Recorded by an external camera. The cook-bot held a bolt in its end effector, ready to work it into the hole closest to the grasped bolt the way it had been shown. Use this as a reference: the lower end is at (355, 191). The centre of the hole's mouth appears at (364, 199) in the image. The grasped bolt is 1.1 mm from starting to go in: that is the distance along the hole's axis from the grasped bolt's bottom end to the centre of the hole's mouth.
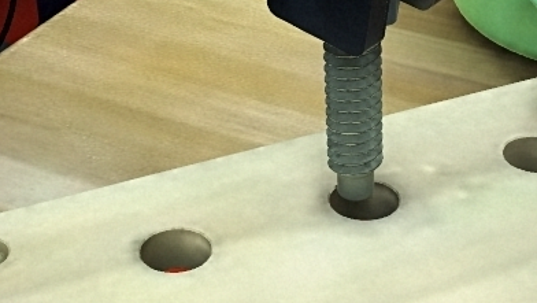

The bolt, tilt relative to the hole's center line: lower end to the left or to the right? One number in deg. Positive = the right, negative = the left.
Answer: +2.2
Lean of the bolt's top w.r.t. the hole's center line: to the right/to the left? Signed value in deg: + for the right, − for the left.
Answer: -2.2
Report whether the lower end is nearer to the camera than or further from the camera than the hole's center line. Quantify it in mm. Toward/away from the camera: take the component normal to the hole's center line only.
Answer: 1.0 mm further
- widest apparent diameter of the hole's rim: 70 px
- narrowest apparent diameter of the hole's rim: 40 px
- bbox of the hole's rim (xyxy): [329, 179, 399, 219]
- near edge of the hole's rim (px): (363, 219)
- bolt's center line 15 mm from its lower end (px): (354, 129)
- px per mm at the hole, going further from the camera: 2.9
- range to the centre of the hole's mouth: 27.6 cm
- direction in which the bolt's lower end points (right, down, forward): [0.10, 0.84, 0.54]
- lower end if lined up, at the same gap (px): (364, 194)
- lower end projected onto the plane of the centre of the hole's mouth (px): (355, 196)
